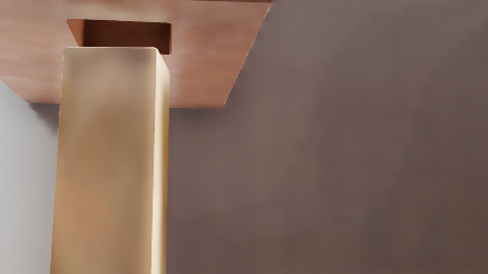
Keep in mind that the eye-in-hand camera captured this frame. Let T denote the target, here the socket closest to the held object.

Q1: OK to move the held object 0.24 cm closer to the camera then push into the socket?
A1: No. Tilt the held object's back end 2.1° closer to the camera, pivoting on its leading end. Twist it 6.6° clockwise, as seen from its back end. Then make that move, and push it straight in.

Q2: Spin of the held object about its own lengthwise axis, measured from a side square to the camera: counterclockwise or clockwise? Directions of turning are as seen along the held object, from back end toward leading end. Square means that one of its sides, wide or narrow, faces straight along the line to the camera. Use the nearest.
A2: Counterclockwise
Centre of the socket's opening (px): (122, 38)
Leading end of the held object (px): (119, 57)
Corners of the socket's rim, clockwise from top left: (64, 18), (172, 22), (171, 54), (81, 51)
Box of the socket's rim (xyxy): [64, 18, 172, 54]
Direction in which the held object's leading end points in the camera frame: [0.03, -0.98, 0.20]
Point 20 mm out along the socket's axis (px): (116, 142)
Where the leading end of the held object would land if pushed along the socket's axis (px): (120, 41)
